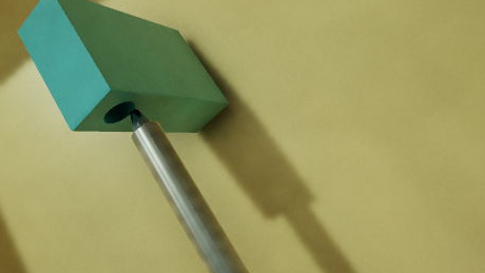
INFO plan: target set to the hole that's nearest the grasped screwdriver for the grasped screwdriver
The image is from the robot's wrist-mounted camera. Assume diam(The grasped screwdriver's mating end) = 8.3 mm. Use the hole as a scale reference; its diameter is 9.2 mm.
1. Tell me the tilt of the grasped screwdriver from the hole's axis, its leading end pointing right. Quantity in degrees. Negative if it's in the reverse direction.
0.6

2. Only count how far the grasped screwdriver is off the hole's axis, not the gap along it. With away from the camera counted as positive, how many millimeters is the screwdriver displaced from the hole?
2.1 mm

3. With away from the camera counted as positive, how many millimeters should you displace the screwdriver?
-2.1 mm
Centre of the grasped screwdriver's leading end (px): (132, 110)
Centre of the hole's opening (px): (119, 112)
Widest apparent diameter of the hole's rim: 35 px
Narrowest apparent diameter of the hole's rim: 15 px
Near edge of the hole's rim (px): (115, 106)
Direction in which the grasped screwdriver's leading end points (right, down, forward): [-0.50, -0.79, 0.36]

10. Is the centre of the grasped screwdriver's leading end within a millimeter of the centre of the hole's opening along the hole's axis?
Yes
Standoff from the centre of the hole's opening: 0.3 mm
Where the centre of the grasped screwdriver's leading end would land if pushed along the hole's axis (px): (132, 109)
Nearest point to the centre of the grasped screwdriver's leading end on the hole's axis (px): (120, 113)
